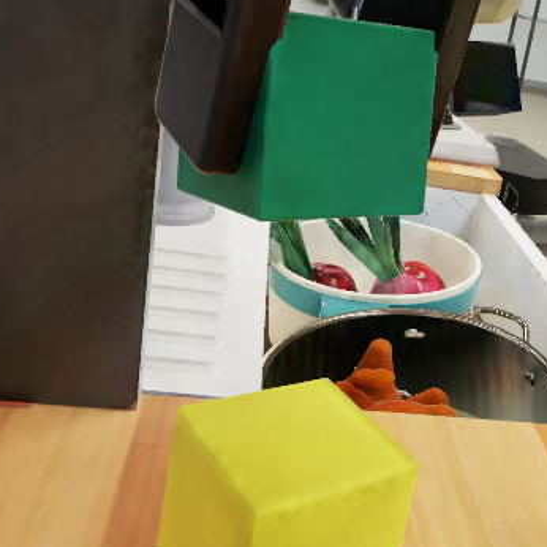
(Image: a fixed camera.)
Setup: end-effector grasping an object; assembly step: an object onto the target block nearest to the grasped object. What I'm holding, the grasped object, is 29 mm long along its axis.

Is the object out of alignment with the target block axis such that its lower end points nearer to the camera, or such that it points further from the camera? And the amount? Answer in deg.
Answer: nearer, 8°

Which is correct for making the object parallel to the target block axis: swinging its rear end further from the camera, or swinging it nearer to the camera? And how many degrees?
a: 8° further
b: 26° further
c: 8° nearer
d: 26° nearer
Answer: c

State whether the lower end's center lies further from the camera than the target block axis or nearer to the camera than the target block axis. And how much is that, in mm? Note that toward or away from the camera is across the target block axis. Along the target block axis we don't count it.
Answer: further, 8.5 mm

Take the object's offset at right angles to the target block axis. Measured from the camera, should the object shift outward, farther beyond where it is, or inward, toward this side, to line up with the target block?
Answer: Inward

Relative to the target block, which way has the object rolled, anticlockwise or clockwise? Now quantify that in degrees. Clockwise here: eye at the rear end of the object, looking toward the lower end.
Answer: 0°

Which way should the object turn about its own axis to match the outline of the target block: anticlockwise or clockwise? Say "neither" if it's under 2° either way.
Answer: neither

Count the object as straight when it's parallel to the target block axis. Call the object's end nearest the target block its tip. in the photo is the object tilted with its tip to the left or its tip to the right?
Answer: right

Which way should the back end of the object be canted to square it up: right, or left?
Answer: It should be canted right.

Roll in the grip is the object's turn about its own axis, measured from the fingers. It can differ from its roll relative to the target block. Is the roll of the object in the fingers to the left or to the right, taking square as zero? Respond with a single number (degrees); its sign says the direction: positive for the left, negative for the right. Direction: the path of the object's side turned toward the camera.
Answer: 0

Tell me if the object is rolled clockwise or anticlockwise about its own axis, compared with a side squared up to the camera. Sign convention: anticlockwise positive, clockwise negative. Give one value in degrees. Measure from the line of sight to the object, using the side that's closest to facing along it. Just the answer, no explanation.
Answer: 31

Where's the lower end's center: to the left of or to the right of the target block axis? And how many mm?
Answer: left, 6.2 mm

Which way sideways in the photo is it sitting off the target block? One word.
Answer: left
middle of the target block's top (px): (297, 434)
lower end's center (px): (298, 202)
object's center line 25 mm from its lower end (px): (309, 47)
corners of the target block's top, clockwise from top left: (174, 404), (328, 375), (422, 463), (256, 513)
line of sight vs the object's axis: 81°
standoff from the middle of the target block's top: 36.2 mm
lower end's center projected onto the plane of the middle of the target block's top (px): (265, 401)
